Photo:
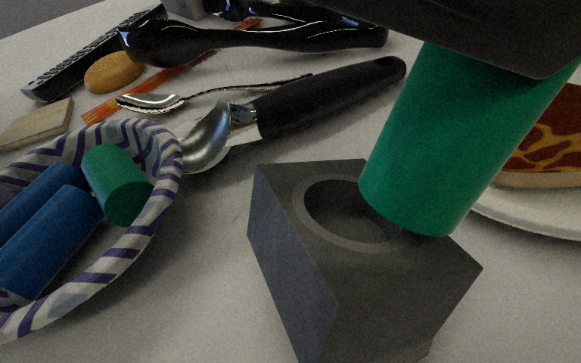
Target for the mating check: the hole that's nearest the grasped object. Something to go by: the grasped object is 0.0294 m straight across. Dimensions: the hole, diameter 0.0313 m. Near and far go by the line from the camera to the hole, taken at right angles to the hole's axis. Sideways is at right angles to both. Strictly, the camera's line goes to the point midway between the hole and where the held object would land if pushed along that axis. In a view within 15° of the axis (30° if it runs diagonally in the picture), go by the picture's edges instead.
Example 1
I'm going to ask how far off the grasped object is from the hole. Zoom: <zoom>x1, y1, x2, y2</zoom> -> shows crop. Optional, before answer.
<zoom>150, 0, 500, 350</zoom>
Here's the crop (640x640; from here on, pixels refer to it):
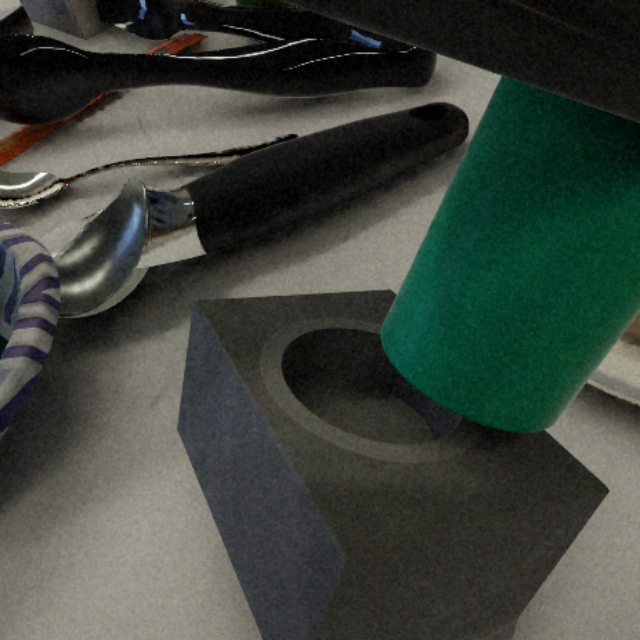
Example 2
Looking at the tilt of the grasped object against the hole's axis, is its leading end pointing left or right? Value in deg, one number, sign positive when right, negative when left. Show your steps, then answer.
Leading end at [467, 367]
30 mm back along its center line: [573, 190]
If it were straight, that would be at [550, 184]
The difference has a component of 24.9 px right
At about 8.25 px/mm, that's 24.9 / 8.25 = 3.0 mm
Its back end leans asin(3.0 / 30) = 6° that way, so its leading end points left
=> -6
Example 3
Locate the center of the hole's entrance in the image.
[371, 378]
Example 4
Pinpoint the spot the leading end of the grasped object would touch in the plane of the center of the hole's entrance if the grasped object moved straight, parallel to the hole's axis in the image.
[449, 406]
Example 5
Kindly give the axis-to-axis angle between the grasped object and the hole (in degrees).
6
